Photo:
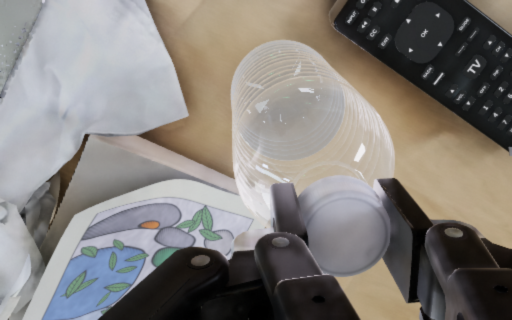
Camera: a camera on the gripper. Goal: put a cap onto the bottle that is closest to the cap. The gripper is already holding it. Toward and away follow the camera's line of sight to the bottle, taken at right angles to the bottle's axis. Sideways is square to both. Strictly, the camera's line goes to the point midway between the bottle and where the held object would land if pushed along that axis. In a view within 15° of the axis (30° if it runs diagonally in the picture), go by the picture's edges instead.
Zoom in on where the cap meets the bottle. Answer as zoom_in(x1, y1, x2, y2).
zoom_in(240, 110, 410, 280)
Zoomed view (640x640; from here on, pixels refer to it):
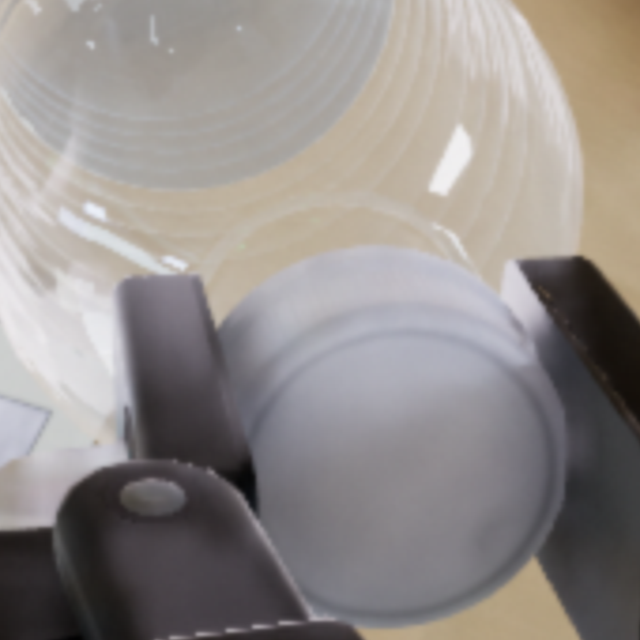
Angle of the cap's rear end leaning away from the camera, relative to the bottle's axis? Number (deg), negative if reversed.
-0.9
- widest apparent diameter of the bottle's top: 321 px
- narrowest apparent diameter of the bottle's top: 290 px
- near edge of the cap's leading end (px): x=299, y=259
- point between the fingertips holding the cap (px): x=345, y=368
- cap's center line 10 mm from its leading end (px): x=389, y=466
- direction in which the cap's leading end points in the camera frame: [-0.05, -0.31, 0.95]
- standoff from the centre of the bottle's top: 13.4 mm
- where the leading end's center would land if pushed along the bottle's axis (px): x=335, y=344
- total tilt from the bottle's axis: 1.0°
